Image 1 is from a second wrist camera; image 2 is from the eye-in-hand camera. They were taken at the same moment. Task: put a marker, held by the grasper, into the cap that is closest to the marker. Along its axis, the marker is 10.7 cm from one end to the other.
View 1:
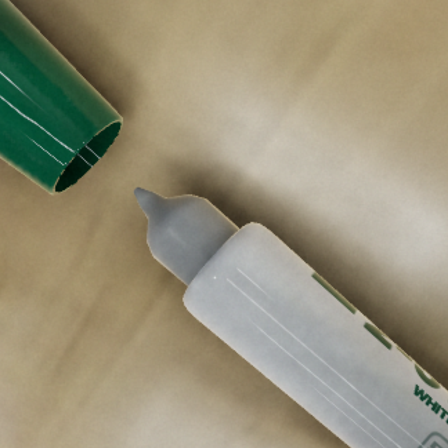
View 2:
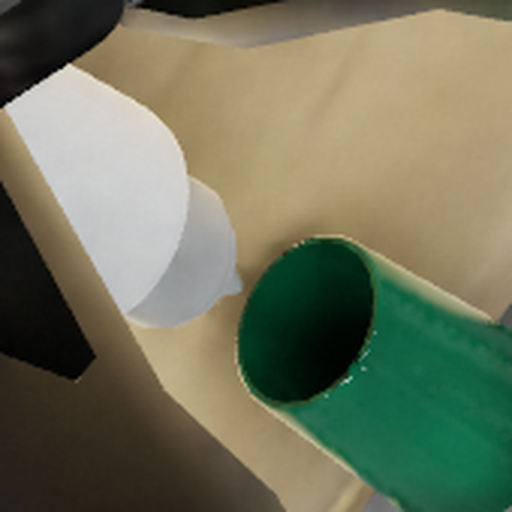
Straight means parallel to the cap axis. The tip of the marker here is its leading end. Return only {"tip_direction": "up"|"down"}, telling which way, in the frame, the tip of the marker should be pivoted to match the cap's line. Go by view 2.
{"tip_direction": "down"}
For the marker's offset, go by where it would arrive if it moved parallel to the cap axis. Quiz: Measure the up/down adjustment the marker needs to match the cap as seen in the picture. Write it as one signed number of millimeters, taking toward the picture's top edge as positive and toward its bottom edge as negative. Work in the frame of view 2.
+0.7 mm
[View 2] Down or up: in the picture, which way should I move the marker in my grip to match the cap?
up
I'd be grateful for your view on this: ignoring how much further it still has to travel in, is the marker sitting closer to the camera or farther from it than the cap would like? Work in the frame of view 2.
farther
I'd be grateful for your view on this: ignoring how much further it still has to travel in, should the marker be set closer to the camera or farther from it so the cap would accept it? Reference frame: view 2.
closer
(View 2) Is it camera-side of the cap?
No.
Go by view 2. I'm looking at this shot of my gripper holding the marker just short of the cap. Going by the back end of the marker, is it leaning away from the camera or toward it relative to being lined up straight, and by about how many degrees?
Toward the camera, 5°
